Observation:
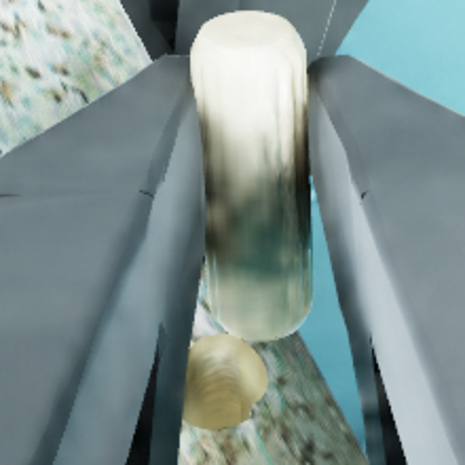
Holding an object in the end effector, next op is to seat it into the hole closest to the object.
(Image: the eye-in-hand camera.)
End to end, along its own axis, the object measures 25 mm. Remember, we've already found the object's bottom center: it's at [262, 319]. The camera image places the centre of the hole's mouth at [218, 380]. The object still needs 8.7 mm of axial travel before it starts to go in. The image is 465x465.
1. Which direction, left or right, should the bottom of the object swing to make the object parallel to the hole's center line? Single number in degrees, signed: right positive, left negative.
0
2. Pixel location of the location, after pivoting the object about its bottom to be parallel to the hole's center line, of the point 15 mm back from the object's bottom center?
[258, 213]
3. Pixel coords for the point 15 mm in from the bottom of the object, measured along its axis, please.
[253, 148]
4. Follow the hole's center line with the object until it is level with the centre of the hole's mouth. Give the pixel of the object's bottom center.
[264, 371]
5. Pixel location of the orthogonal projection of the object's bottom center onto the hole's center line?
[213, 328]
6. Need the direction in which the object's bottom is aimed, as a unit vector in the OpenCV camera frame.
[-0.01, 0.89, 0.46]
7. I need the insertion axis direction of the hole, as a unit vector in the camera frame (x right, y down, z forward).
[-0.07, 0.61, 0.79]
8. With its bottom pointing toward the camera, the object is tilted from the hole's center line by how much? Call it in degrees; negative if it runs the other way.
25
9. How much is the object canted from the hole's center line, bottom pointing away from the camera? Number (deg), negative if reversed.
-25
